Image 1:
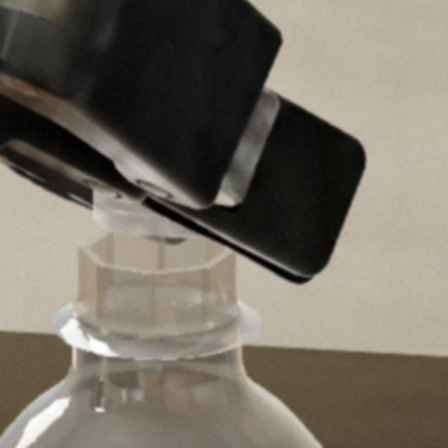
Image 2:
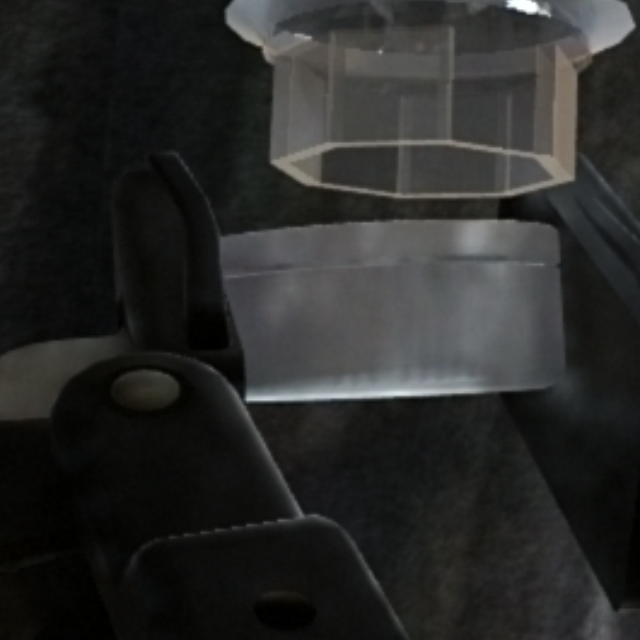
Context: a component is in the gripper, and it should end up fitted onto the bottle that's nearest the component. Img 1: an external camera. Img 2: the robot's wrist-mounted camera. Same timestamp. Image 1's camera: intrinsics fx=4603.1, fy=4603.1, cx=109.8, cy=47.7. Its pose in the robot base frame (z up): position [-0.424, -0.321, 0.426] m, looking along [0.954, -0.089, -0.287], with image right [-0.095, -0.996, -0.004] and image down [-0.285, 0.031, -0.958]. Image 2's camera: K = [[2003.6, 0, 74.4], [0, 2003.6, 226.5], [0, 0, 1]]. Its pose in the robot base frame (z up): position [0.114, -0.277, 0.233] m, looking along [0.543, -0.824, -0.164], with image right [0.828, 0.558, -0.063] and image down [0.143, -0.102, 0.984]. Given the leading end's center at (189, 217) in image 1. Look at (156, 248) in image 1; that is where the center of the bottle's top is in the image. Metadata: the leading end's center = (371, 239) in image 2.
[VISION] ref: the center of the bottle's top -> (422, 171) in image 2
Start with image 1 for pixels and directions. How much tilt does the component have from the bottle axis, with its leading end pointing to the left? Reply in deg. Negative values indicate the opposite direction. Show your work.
Leading end at (189, 217)
10 mm back along its center line: (188, 150)
If it were straight, that would be at (189, 152)
The difference has a component of 1.1 px to the left
At about 6.77 px/mm, that's 1.1 / 6.77 = 0.2 mm
Its tail end leans asin(0.2 / 10) = 1° that way, so its leading end points to the right
So: -1

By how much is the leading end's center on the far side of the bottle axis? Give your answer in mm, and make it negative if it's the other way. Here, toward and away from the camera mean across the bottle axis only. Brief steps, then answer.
Image 1: leading end at (189, 217), bottle at (156, 248)
Image 2: leading end at (371, 239), bottle at (422, 171)
Let g be the gap along the axis, d the offset away from image 1's camera, and s the offset to the right in image 1
s ≈ 4.9 mm
In image 1 it looks 4.6 mm out along the axis: 0.94 g + 0.33 d = 4.6
In image 2 it looks -3.8 mm across the axis (right is positive): 0.65 d - 0.76 s = -3.8
Solving: g = 4.9 mm, d = -0.1 mm
So: -0.1

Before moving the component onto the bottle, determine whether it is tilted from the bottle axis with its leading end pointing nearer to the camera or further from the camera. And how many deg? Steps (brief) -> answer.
Leading end at (189, 217)
10 mm back along its center line: (188, 150)
If it were straight, that would be at (189, 152)
The difference has a component of 2.4 px further from the camera
At about 2.09 px/mm, that's 2.4 / 2.09 = 1.1 mm
Its tail end leans asin(1.1 / 10) = 6° that way, so its leading end points nearer to the camera
So: 6 deg nearer
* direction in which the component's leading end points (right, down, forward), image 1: [0.02, 0.98, 0.17]
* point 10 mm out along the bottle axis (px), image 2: (418, 300)
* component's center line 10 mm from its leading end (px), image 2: (378, 366)
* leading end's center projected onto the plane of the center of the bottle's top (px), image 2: (373, 178)
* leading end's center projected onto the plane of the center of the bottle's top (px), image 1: (189, 248)

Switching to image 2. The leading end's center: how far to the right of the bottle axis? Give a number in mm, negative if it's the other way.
-3.8
